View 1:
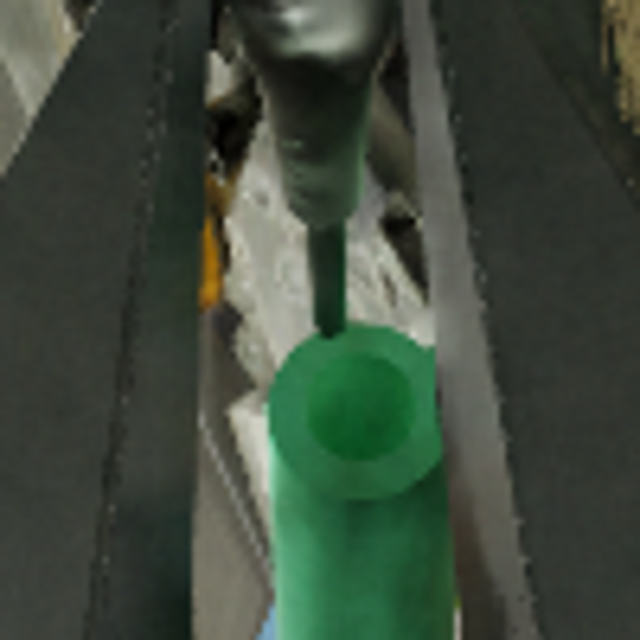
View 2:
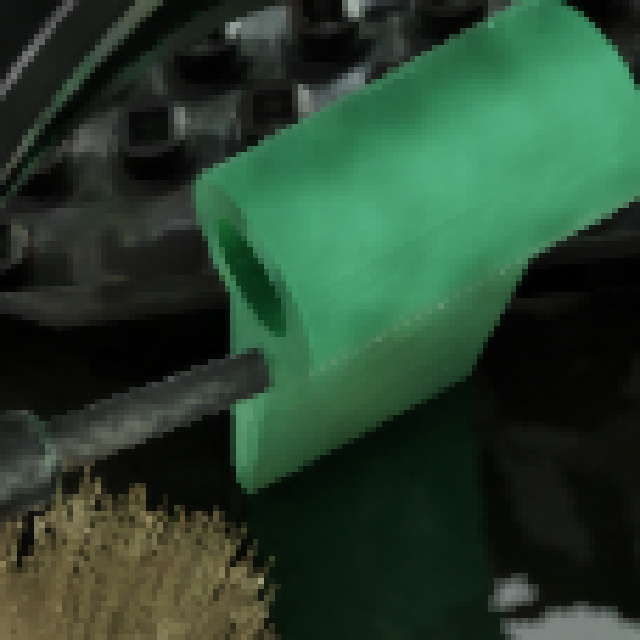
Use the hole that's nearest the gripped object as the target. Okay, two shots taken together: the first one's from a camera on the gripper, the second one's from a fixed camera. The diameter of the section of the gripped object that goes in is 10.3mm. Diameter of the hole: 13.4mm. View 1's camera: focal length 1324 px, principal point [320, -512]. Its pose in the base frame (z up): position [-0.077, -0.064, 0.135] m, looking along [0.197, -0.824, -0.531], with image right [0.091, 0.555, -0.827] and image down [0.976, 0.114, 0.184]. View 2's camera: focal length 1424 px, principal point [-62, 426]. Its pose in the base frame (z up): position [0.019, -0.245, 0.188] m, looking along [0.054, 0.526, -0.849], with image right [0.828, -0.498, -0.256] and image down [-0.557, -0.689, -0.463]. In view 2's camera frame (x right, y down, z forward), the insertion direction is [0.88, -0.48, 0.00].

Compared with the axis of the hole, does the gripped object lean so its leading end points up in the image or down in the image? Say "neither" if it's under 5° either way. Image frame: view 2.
down
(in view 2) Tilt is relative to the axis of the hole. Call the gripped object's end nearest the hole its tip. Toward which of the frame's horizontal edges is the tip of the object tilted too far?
Toward the bottom edge
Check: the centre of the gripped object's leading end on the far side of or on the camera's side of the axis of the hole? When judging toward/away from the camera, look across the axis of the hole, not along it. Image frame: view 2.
camera's side
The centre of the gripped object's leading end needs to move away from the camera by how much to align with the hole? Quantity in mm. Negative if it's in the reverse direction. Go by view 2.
2.6
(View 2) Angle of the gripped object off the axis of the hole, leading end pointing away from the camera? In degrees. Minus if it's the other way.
1.4
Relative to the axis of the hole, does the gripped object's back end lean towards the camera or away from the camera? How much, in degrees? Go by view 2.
towards, 1.4°
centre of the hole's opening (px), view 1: [359, 405]
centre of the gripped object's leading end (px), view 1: [330, 320]
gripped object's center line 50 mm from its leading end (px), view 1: [312, 16]
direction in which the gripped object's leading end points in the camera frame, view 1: [0.04, 0.91, 0.41]
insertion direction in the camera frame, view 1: [0.03, 0.96, 0.29]
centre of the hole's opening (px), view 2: [250, 278]
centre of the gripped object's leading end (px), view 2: [262, 368]
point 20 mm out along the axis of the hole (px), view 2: [70, 376]
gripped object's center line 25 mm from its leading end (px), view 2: [18, 461]
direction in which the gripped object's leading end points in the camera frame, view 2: [0.93, -0.36, 0.01]
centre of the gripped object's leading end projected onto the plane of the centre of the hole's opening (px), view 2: [297, 349]
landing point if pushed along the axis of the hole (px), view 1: [331, 344]
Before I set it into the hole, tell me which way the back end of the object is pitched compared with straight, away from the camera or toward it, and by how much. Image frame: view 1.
Toward the camera by 7.7°
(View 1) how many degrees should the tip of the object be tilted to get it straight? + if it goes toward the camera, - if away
+7.7°
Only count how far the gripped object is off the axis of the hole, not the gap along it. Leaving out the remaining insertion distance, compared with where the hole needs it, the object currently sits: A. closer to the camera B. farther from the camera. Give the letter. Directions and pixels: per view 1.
B
